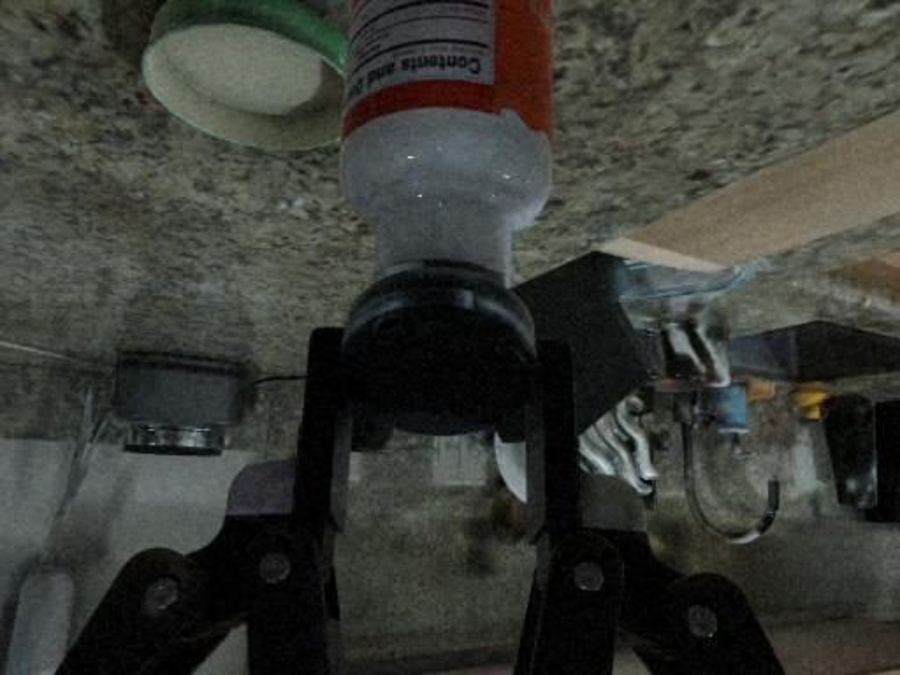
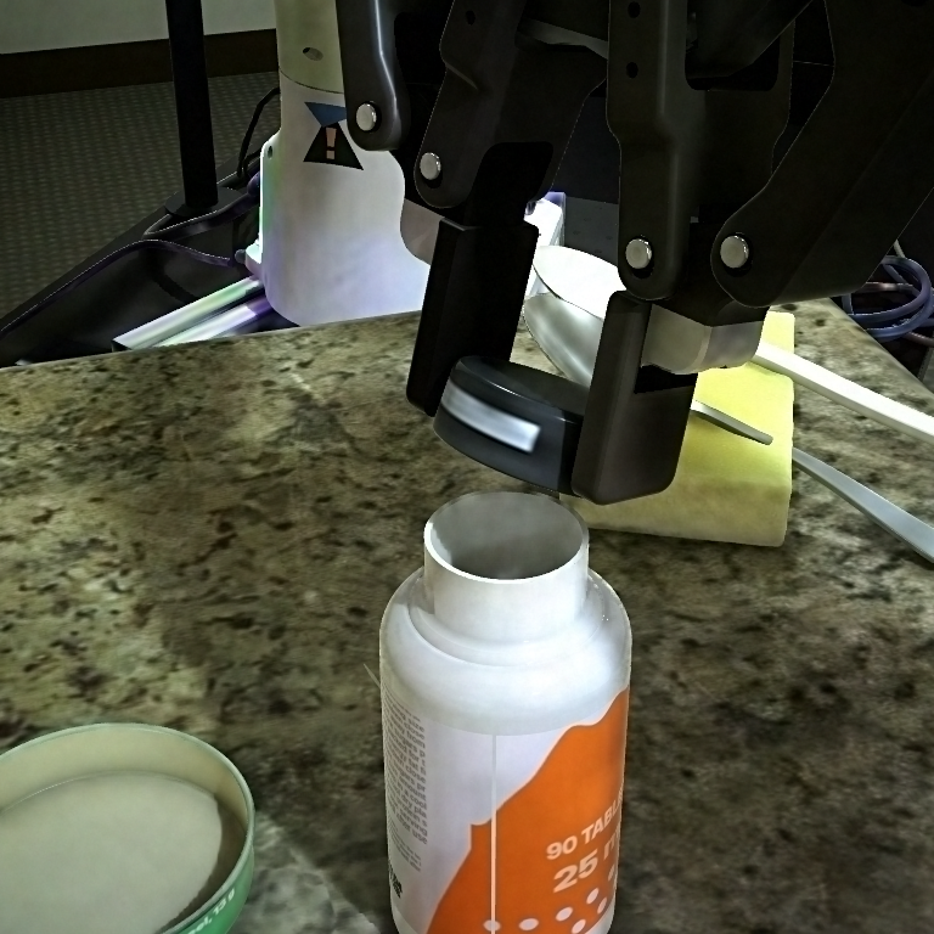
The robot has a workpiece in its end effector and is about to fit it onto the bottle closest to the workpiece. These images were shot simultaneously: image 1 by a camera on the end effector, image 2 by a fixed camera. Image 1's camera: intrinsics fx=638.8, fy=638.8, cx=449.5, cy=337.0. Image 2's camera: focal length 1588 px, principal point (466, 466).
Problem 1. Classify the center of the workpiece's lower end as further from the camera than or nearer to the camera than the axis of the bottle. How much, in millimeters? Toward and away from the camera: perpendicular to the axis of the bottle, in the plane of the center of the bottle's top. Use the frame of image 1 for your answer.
nearer, 6.6 mm
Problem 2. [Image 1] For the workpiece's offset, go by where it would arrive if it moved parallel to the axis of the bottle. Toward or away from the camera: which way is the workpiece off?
Toward the camera
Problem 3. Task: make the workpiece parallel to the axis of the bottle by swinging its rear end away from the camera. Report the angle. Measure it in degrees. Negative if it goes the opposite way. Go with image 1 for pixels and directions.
27
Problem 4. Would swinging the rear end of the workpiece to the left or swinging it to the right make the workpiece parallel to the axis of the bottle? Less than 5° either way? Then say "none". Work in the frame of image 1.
none
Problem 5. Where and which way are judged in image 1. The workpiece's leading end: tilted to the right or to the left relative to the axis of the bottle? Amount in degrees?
0°
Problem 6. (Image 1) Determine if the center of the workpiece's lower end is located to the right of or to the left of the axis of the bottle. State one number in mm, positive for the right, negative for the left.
0.0
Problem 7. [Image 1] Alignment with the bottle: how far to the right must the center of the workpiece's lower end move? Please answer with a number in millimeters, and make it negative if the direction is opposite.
0.0
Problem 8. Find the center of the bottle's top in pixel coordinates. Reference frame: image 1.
(441, 282)
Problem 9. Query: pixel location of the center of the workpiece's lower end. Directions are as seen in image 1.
(439, 333)
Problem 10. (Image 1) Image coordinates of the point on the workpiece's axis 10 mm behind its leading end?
(438, 370)
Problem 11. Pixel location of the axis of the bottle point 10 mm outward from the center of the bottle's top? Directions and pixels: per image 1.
(440, 324)
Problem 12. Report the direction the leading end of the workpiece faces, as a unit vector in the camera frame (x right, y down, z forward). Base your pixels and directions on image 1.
[0.02, -0.77, 0.64]
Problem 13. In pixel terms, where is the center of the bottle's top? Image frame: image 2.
(506, 534)
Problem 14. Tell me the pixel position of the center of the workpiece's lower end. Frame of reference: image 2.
(532, 461)
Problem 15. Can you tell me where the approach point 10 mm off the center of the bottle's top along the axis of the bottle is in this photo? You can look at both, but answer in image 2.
(506, 490)
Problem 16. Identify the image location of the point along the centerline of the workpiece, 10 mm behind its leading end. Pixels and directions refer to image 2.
(549, 412)
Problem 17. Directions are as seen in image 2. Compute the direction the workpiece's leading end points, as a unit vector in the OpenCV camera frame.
[-0.32, 0.92, 0.22]
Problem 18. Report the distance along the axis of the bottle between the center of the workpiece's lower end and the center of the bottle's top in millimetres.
13.7 mm
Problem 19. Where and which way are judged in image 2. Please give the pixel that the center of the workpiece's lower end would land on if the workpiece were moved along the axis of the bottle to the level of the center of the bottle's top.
(530, 520)
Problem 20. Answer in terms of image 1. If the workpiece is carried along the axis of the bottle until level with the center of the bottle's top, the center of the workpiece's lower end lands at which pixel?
(442, 273)
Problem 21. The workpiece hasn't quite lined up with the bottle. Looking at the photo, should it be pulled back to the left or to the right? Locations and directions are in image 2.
It should be pulled back to the left.
